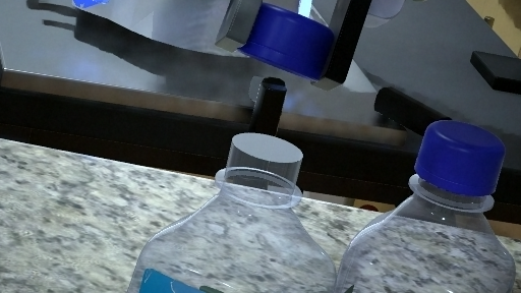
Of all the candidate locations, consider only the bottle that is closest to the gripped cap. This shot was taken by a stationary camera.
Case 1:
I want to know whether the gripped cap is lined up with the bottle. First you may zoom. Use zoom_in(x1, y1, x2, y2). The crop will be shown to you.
zoom_in(130, 0, 350, 220)
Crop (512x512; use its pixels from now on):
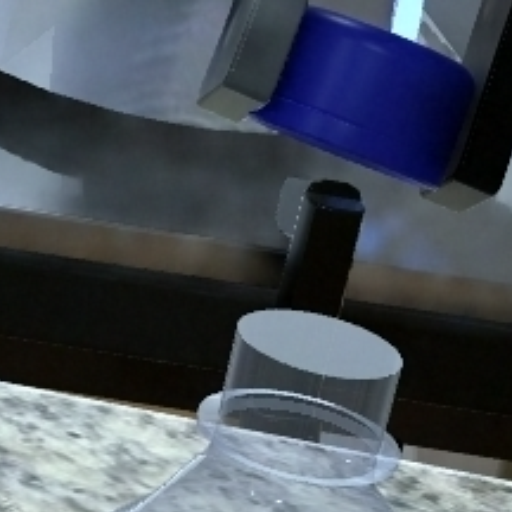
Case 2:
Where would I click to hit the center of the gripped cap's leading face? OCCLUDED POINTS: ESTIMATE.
[339, 153]
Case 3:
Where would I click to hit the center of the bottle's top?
[319, 343]
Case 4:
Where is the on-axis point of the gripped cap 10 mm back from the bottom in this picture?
[364, 89]
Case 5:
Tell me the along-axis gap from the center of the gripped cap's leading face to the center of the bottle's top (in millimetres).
26.4
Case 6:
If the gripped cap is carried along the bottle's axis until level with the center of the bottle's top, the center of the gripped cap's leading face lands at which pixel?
[298, 318]
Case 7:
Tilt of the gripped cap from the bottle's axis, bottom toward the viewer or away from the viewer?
Toward
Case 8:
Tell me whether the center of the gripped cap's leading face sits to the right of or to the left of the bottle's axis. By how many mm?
4.0 mm left
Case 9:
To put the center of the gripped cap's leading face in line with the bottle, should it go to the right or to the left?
Right
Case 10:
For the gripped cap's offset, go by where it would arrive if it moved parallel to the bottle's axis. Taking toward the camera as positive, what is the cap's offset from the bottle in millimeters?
-8.4 mm
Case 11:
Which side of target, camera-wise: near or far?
Far.
